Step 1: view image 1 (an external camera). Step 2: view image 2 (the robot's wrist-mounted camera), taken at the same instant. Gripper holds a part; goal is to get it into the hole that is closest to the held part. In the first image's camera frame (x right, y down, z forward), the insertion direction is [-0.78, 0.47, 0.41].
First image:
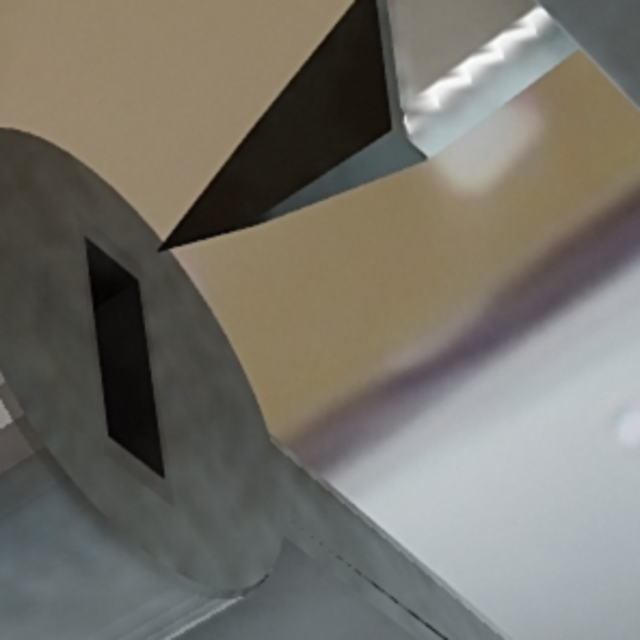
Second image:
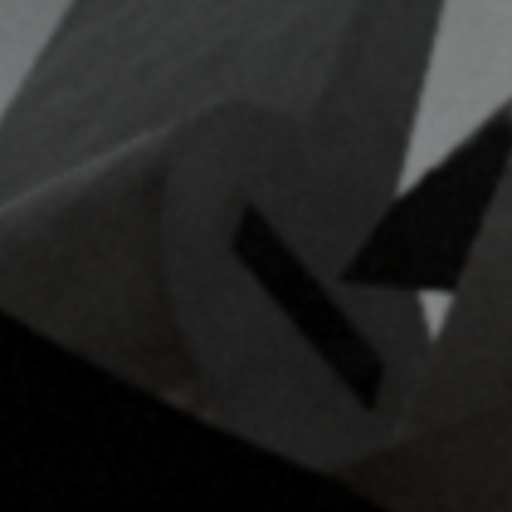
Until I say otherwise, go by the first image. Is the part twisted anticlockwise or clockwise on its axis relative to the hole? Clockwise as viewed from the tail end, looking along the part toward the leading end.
Clockwise
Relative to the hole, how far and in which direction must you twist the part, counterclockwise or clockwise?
Twist it 6.1° counterclockwise.
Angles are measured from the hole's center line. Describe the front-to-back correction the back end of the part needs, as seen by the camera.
Leaning away from the camera
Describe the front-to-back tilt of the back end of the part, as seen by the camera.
Leaning toward the camera
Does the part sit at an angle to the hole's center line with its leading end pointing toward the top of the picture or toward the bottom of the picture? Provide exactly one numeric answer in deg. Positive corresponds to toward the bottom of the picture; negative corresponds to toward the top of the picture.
3.9
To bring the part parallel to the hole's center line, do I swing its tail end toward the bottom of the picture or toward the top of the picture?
Down
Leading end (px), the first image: [155, 253]
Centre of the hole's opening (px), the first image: [124, 355]
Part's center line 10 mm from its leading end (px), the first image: [296, 145]
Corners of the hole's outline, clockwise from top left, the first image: [84, 235], [138, 280], [165, 480], [108, 436]
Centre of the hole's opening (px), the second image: [310, 308]
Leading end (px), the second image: [337, 281]
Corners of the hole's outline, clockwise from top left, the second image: [248, 200], [385, 363], [371, 413], [230, 248]
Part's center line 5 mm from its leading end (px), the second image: [402, 256]
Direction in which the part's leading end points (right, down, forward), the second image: [-0.83, 0.35, 0.43]
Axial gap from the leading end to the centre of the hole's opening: 4.6 mm
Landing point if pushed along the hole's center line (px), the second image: [277, 308]
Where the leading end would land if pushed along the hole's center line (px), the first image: [88, 296]
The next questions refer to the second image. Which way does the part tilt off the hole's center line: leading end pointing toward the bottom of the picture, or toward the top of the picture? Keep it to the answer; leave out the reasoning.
Up
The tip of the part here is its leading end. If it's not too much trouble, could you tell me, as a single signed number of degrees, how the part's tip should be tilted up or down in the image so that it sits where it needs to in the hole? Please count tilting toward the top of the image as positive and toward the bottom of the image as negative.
-2.8°
